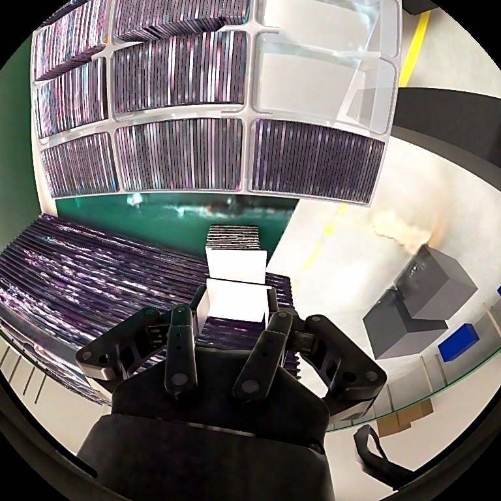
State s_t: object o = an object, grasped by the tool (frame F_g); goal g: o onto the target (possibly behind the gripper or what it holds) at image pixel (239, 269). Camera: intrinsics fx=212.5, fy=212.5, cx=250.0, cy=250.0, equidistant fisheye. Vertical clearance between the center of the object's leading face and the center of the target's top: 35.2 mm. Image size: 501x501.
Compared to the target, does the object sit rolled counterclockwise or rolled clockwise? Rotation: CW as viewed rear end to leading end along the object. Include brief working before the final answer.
Across its leading end, its midline runs from (207, 296) to (266, 304)
Matched to the target, that would run from (207, 299) to (266, 301)
So it's rolled about 8° clockwise
Final answer: clockwise
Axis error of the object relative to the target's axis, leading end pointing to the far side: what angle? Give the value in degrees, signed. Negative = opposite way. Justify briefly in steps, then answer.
Leading end at (236, 300)
10 mm back along its center line: (235, 310)
If it were straight, that would be at (235, 310)
The difference has a component of 0.3 px to the near side
At about 0.75 px/mm, that's 0.3 / 0.75 = 0.4 mm
Its rear end leans asin(0.4 / 10) = 2° that way, so its leading end points to the far side
Final answer: 2
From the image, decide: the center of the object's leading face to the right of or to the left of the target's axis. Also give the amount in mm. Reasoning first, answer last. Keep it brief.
Leading end at (236, 300), target at (239, 269)
Gap along the axis ≈ 35.2 mm
Pushed straight on, it lands at (239, 270)
Its miss has a component of 0.5 px right
Scale that way ≈ 1.1 px/mm
Offset = 0.5 / 1.1 = 0.5 mm
Final answer: right, 0.5 mm
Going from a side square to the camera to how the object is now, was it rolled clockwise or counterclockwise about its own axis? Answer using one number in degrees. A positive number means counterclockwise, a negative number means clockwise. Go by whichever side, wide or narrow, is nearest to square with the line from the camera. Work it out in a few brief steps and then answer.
Across its leading end, its midline runs from (207, 296) to (266, 304)
Square to the camera, that would run from (207, 297) to (266, 303)
So it's rolled about 2° clockwise
Final answer: -2
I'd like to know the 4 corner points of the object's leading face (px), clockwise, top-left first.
(207, 276), (272, 284), (261, 320), (207, 313)
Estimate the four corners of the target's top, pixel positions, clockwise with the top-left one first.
(210, 249), (267, 250), (264, 287), (216, 285)
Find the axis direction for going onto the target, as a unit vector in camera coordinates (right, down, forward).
[0.03, -0.61, 0.79]
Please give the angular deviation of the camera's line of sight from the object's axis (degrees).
49°
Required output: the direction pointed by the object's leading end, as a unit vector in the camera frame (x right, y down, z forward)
[0.03, -0.58, 0.81]
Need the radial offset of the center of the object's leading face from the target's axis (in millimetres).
1.1 mm
